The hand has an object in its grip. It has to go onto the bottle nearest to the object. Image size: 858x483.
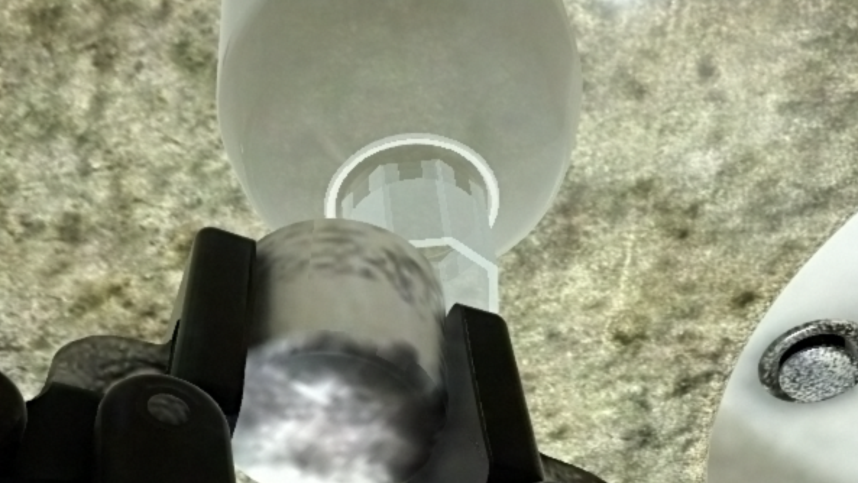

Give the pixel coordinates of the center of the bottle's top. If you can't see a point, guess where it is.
(423, 297)
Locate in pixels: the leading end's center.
(335, 307)
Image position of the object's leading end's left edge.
(226, 312)
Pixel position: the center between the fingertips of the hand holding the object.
(332, 328)
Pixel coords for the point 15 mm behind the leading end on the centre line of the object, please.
(329, 386)
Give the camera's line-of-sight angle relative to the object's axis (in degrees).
40°
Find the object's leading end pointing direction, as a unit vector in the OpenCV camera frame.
[0.07, -0.61, 0.79]
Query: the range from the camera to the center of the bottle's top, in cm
19.0 cm
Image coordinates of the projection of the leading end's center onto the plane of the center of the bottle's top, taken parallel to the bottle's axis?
(331, 229)
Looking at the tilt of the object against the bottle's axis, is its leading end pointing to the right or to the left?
Right
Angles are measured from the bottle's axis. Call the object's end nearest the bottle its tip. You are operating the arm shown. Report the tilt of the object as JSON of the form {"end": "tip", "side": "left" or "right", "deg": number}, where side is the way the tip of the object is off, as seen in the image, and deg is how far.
{"end": "tip", "side": "right", "deg": 4}
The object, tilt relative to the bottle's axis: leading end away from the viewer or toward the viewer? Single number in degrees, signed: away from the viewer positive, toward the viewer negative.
2
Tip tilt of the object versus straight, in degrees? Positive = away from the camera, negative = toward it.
+2°
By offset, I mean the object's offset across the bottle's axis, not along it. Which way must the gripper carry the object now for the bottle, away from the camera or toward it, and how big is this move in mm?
Away from the camera, 14.1 mm.
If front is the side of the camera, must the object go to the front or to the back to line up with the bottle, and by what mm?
To the back, 14.1 mm.
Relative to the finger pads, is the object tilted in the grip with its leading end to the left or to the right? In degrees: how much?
0°
